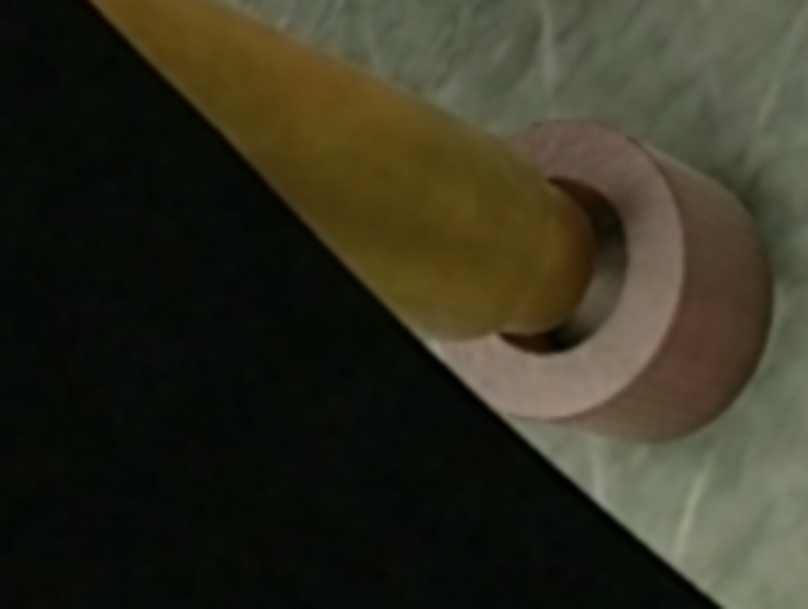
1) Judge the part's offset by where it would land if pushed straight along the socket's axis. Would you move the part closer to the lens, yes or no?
Yes
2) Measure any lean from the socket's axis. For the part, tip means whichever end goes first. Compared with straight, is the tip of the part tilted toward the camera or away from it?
The tip is tilted 3° away from the camera.
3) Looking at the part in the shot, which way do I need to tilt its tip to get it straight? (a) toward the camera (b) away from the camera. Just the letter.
a
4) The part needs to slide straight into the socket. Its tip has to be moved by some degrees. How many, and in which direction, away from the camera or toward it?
3 degrees, toward the camera.
